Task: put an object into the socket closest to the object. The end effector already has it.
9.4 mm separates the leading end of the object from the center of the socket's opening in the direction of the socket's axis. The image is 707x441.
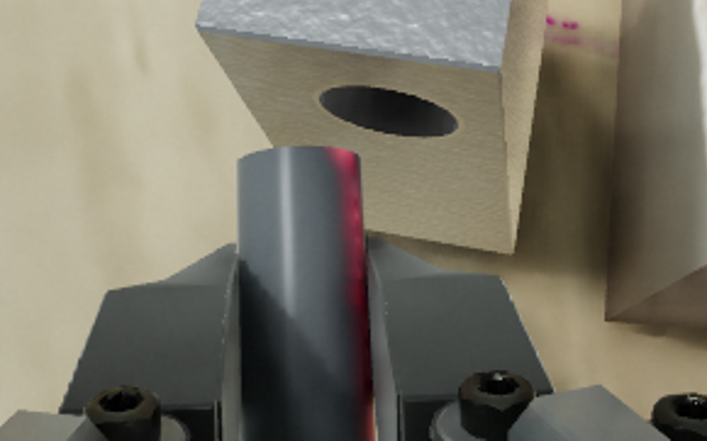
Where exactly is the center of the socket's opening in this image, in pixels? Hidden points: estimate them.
(388, 112)
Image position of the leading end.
(298, 161)
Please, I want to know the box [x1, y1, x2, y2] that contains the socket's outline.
[319, 85, 458, 137]
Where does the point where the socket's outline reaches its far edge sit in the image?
(381, 132)
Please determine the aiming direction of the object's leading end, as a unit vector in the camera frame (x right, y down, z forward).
[-0.04, -0.91, 0.41]
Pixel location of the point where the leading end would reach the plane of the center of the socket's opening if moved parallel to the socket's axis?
(314, 90)
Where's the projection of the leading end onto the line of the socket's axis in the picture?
(374, 183)
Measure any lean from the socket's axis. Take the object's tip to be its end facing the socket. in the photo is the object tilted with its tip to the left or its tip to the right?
left
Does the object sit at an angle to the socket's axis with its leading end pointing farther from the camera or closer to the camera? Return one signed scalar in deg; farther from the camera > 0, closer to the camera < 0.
-0.8
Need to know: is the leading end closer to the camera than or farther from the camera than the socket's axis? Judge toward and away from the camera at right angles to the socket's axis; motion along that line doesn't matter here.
Closer
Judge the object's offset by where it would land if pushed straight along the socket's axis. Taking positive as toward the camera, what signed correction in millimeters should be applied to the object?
-3 mm
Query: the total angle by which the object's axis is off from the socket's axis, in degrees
14.6°
